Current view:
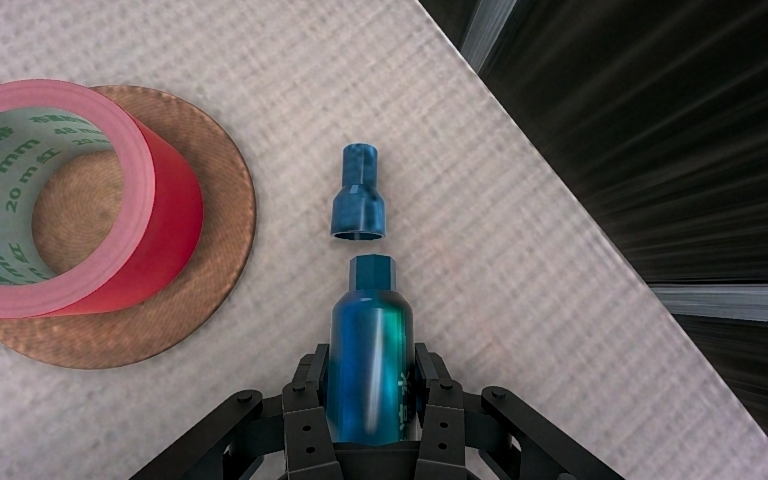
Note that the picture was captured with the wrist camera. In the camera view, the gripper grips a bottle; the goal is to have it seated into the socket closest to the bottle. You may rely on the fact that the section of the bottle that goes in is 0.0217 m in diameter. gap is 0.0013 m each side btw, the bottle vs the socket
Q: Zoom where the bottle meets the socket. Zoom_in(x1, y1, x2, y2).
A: zoom_in(270, 210, 480, 420)
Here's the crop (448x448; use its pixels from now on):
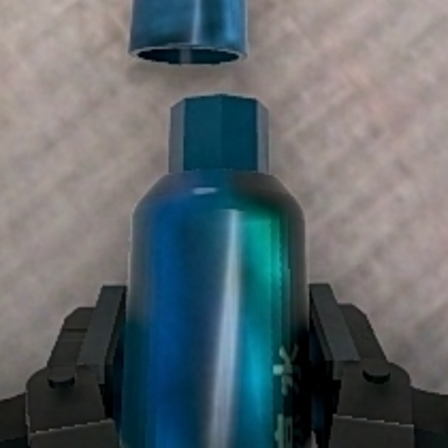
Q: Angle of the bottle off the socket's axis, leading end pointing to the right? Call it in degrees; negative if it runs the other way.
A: 0
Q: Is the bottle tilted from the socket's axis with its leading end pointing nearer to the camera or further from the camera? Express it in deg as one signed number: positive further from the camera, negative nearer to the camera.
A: 12
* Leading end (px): (219, 108)
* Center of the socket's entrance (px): (188, 56)
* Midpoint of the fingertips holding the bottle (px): (216, 333)
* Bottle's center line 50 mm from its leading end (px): (217, 329)
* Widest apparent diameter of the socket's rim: 102 px
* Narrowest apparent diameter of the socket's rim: 16 px
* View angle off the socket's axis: 81°
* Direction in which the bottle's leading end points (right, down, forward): [0.00, -0.94, 0.34]
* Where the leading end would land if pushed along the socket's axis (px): (220, 57)
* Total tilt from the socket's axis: 12°
